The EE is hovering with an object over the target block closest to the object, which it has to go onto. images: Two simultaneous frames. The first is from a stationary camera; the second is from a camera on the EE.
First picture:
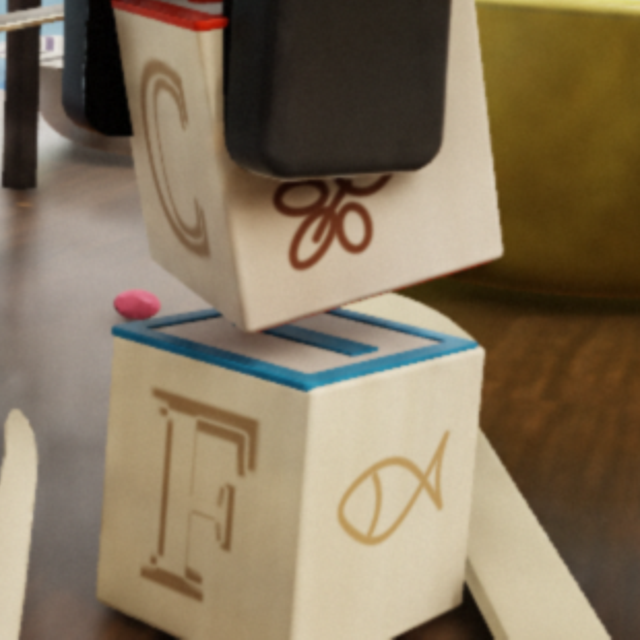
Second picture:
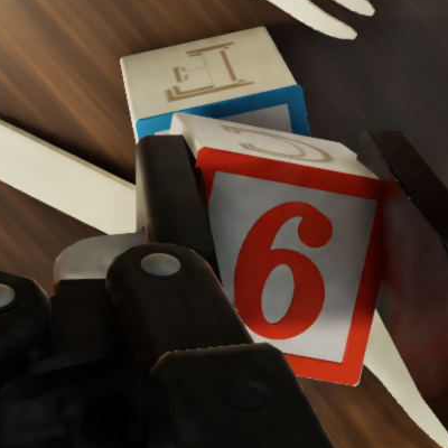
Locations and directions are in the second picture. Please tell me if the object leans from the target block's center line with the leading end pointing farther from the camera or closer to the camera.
Farther

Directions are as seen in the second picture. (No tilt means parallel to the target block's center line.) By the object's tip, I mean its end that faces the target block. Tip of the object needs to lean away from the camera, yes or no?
No

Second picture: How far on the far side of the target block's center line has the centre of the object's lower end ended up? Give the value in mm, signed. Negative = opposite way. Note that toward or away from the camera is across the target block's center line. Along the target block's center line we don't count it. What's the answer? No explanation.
2.6

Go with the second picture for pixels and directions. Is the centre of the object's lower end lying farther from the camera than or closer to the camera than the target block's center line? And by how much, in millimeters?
Farther, 2.6 mm

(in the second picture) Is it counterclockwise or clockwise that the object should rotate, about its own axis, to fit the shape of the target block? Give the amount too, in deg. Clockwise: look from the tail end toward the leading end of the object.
Counterclockwise, 24 deg

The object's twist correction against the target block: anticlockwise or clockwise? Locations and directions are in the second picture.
The twist correction is anticlockwise.

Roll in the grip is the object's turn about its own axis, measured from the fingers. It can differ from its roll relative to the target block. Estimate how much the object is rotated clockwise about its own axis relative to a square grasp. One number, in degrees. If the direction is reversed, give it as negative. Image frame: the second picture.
11

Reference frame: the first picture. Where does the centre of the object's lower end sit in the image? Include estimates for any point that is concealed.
(322, 260)

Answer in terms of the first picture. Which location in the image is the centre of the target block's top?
(300, 332)

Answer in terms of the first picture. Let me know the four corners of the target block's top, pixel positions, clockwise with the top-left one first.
(106, 324), (288, 290), (487, 340), (317, 387)

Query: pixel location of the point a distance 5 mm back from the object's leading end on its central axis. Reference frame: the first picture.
(316, 217)

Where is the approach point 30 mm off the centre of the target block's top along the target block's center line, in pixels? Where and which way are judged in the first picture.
(319, 55)

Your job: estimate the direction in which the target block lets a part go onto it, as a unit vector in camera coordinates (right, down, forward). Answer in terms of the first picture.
[-0.08, 0.99, 0.11]

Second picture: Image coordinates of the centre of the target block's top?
(230, 178)

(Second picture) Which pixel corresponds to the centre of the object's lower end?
(240, 213)

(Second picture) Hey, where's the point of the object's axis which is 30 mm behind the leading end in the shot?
(275, 267)

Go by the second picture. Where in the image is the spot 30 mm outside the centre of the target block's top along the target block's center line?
(261, 271)

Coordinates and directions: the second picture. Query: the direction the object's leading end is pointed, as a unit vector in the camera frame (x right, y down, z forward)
[-0.02, -0.07, 1.00]

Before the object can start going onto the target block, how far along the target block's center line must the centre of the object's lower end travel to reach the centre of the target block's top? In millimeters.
7.6 mm

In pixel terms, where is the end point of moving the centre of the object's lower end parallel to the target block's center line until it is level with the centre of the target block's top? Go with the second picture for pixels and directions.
(233, 191)

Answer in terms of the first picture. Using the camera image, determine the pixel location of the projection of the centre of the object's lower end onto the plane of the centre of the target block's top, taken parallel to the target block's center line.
(317, 329)
